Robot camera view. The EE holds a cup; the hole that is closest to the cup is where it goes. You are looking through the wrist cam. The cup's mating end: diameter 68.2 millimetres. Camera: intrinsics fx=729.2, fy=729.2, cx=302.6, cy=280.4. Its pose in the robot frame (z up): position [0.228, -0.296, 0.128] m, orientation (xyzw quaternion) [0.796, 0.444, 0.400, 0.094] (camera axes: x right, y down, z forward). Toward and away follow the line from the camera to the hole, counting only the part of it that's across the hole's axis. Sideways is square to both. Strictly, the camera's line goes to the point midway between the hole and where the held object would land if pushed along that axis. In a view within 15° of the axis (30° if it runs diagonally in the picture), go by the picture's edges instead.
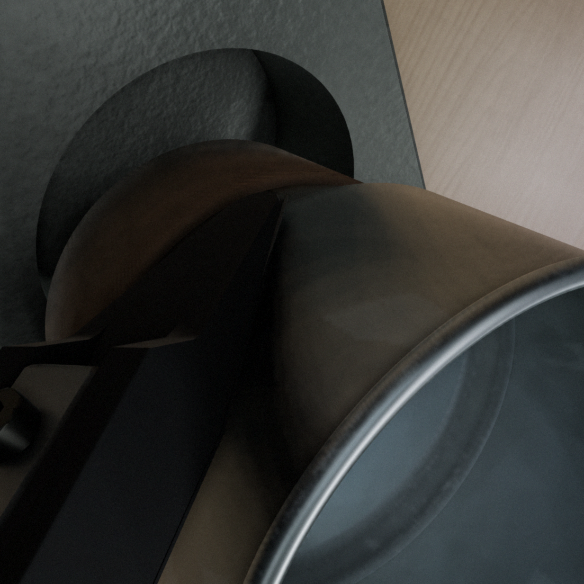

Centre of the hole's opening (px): [213, 223]
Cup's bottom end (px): [216, 305]
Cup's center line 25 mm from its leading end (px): [276, 358]
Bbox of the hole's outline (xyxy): [36, 48, 354, 367]
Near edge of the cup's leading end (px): [99, 194]
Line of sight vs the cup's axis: 34.4 degrees
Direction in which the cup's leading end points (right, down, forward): [-0.52, -0.35, 0.78]
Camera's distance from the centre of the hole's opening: 15.2 cm
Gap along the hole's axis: 10.2 mm

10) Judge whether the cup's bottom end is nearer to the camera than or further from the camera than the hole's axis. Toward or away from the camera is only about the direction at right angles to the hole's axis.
Further

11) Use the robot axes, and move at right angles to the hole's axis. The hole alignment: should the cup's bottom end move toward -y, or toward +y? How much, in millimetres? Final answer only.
9.6 mm +y

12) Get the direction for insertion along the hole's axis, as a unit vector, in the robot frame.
[0.00, 0.00, -1.00]

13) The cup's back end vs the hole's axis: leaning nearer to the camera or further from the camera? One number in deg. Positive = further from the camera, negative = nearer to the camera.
-10.7

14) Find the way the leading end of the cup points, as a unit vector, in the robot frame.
[0.20, -0.04, -0.98]

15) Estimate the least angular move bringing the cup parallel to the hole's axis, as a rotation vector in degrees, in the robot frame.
[2, 11, 0]
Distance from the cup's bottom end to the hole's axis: 13.4 mm
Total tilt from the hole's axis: 11.5 degrees
